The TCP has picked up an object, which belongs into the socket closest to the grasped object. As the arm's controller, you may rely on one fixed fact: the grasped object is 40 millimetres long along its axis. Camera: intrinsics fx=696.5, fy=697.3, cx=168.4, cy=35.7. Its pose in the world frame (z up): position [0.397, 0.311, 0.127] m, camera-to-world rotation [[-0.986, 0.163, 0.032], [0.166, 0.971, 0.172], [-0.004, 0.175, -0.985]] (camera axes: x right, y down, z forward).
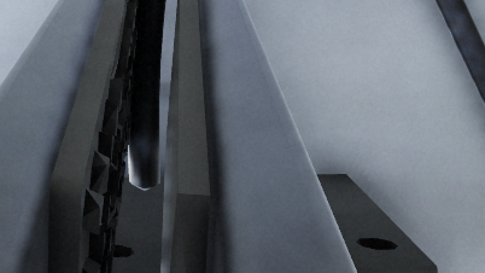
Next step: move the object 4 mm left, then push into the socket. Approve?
Not yet. Tilt the object's back end 9.6 deg farther from the camera, pivoting on its leading end. Then make that move, and push it straight in.
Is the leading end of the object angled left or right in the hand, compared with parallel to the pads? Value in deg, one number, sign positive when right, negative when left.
1.3
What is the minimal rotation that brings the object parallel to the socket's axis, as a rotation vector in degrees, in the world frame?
[9, -2, 1]
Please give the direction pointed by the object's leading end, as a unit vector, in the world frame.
[0.21, 0.96, -0.17]
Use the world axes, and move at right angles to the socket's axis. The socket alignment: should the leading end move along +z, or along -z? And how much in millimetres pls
0 mm
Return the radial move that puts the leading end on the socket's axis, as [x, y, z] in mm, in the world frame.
[4.0, -0.8, 0.3]
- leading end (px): [143, 190]
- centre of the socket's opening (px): [113, 250]
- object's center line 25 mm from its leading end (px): [151, 24]
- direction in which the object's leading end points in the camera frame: [-0.05, 0.94, 0.34]
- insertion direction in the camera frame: [-0.03, 0.98, 0.17]
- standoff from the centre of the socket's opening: 9 mm
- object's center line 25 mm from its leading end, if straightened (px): [148, 17]
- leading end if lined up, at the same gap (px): [114, 190]
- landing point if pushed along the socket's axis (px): [142, 250]
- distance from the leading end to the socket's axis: 4 mm
